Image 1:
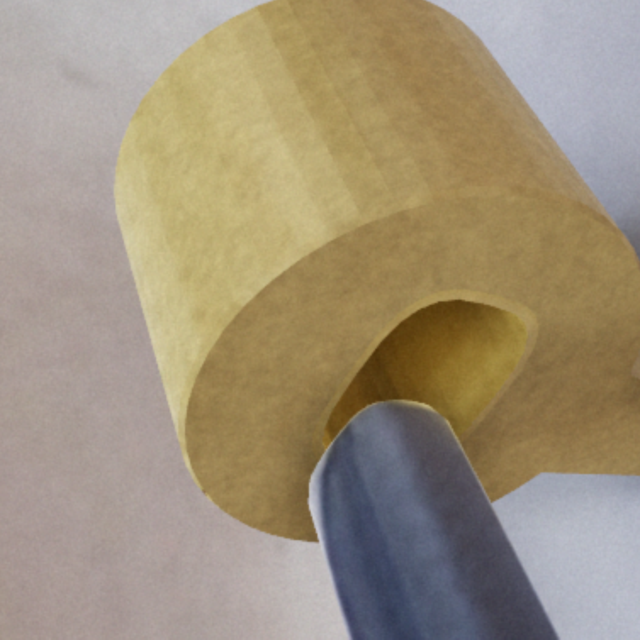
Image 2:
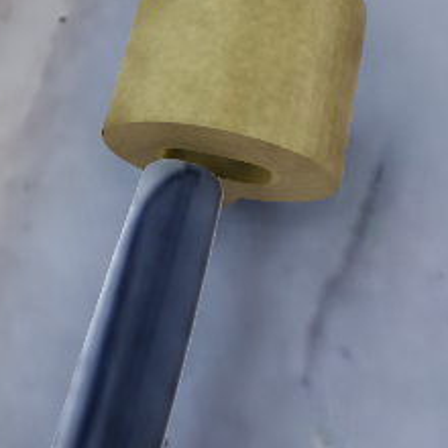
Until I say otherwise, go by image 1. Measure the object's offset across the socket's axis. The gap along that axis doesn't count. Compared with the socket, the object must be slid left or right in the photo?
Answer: Right
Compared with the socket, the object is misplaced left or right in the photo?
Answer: Left
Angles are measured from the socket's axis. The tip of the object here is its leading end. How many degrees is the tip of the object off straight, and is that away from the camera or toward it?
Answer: 4°, toward the camera
